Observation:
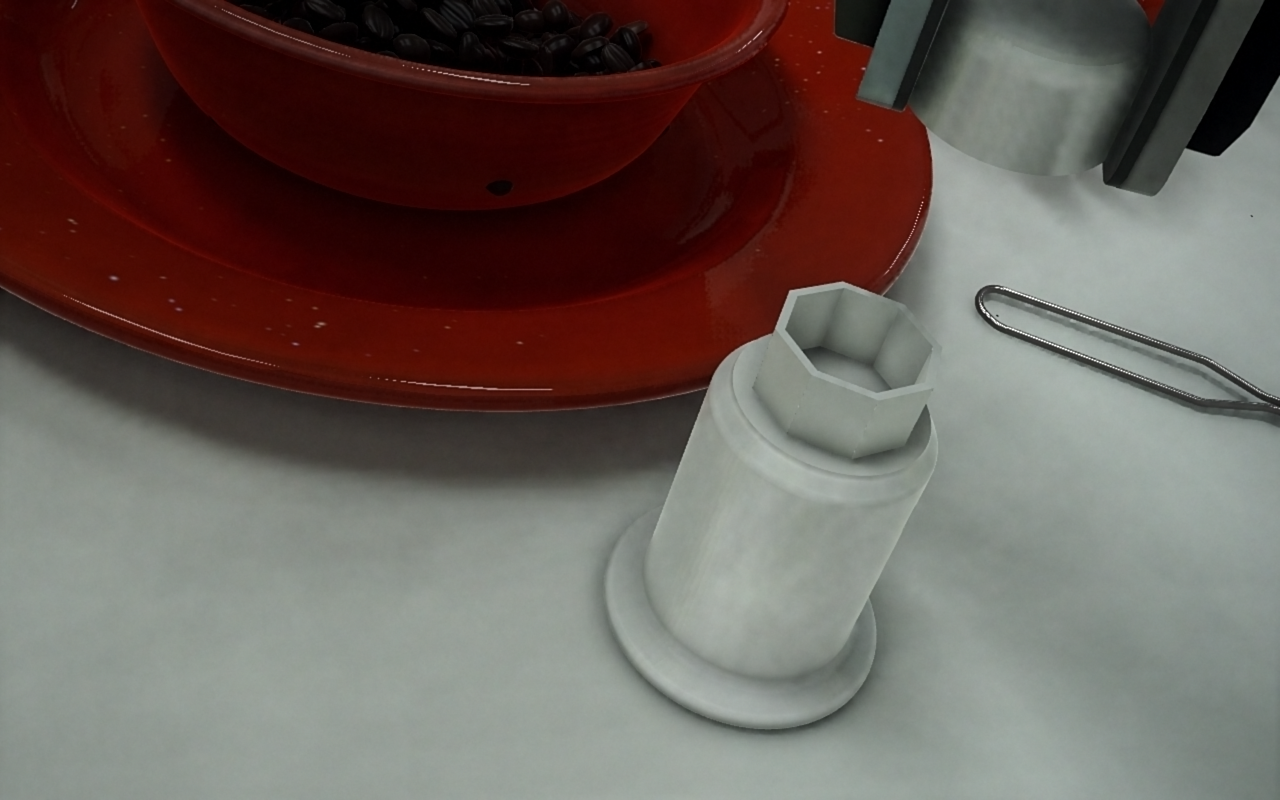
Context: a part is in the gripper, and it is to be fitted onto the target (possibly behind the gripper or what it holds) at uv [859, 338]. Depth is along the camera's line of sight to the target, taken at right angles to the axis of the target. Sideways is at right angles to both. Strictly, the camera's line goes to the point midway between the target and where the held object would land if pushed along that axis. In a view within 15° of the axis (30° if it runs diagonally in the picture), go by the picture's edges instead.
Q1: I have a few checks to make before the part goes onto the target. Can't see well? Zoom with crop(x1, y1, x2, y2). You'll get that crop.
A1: crop(660, 0, 1260, 600)
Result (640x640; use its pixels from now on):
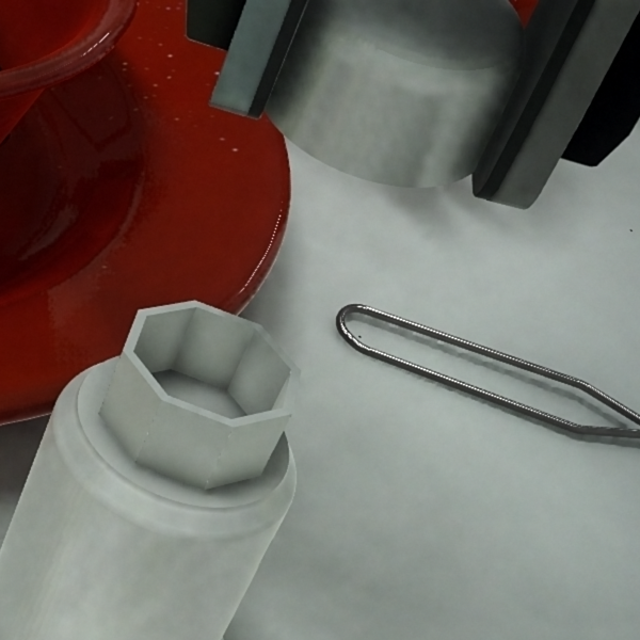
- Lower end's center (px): (372, 107)
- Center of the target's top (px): (213, 360)
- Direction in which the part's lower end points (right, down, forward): [-0.16, 0.64, 0.75]
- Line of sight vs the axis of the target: 53.7°
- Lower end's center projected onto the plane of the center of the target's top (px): (280, 303)

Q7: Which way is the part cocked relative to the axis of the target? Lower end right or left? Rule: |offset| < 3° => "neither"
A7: neither

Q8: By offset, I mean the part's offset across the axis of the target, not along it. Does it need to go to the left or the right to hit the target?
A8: left

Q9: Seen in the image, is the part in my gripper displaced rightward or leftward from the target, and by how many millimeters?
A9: Rightward, 5 mm

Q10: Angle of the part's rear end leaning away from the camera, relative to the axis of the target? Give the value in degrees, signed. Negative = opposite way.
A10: -7.1

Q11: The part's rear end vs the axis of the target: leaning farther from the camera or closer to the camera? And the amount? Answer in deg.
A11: 7.1° closer

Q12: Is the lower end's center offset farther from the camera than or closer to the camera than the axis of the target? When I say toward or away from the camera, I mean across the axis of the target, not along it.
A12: Farther
